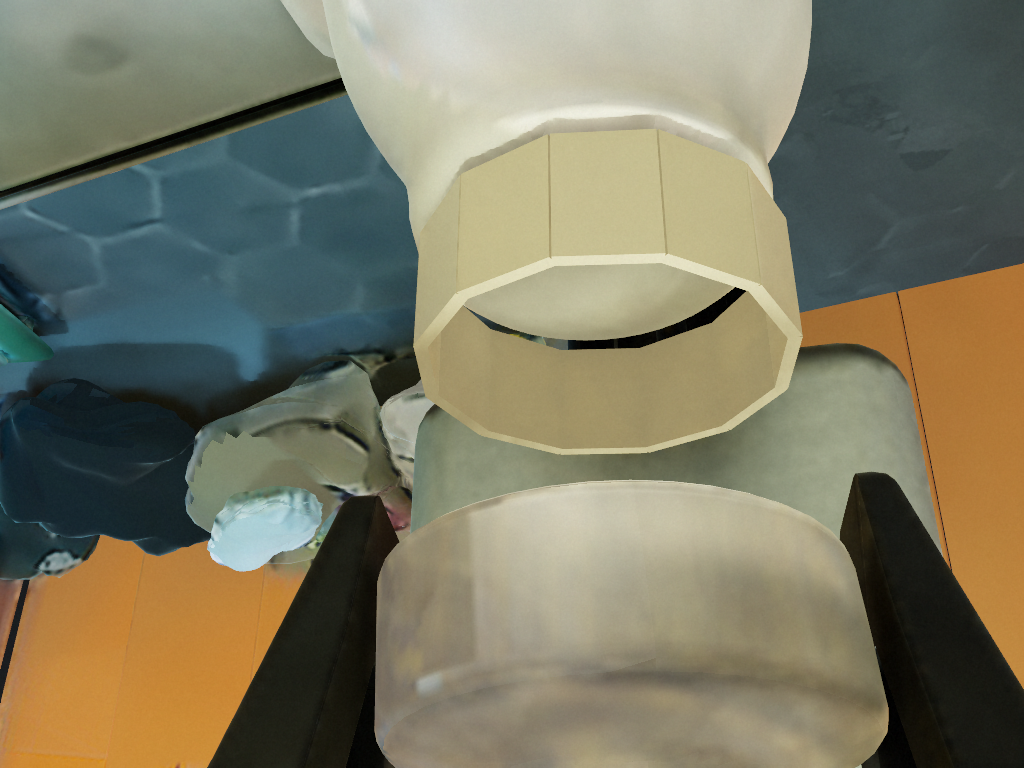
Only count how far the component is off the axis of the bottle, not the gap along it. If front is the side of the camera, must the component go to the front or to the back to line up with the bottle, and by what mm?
To the front, 3 mm.
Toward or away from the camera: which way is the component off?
Away from the camera
